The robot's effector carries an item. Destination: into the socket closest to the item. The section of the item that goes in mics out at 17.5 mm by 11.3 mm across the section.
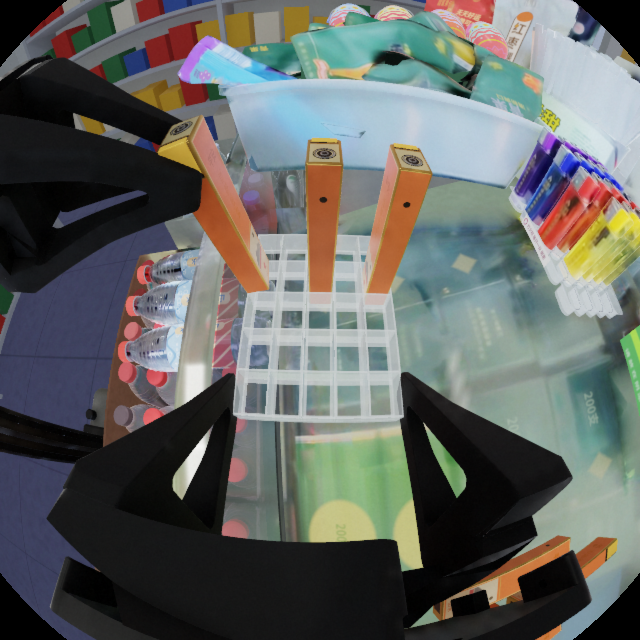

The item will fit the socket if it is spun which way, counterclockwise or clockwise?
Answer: clockwise
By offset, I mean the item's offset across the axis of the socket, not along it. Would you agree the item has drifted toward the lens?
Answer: Yes
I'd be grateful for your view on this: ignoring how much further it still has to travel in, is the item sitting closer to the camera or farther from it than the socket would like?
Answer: closer
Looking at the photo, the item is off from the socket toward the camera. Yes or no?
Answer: Yes
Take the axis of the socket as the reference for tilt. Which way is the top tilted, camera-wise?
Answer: Toward the camera.
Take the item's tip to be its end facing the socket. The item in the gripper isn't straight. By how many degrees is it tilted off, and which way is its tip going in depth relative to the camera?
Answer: 1.7°, tip away from the camera
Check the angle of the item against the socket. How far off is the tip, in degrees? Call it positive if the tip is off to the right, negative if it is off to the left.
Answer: +8.3°
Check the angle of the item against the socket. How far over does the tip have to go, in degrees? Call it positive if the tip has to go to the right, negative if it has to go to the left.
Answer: -8.3°
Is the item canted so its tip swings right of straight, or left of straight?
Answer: Right
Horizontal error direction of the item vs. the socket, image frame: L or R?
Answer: L
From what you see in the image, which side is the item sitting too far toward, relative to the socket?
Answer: The left
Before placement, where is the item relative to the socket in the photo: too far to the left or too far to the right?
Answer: It's too far to the left.
